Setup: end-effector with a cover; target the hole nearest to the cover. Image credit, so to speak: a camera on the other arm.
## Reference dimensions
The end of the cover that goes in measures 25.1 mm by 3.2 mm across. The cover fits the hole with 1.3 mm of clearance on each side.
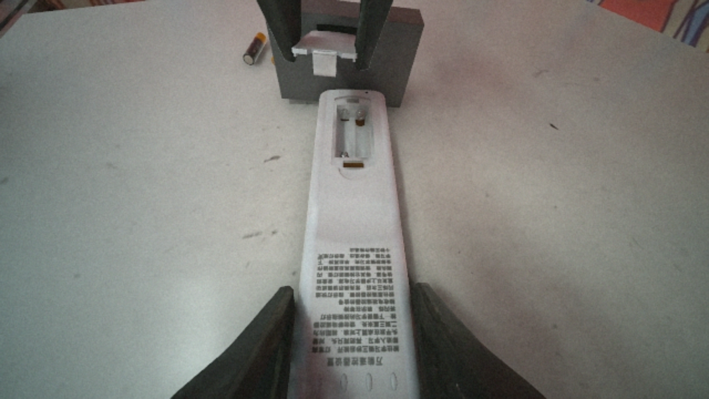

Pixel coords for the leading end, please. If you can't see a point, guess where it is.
(333, 34)
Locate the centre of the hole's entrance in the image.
(339, 31)
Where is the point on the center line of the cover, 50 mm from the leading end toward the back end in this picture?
(327, 49)
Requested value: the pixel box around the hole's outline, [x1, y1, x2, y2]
[316, 24, 361, 38]
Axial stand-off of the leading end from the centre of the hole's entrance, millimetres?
8.7 mm
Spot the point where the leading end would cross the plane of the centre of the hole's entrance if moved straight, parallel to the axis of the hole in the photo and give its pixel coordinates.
(334, 27)
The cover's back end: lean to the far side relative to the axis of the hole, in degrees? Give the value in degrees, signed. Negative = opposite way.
-16.0
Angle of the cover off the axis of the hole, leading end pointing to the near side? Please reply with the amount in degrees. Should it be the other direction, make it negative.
-16.0
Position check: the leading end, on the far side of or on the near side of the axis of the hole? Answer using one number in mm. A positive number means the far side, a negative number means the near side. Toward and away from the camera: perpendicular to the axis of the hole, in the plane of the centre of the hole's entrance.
-1.2
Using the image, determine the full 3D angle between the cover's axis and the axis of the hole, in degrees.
16.2 degrees
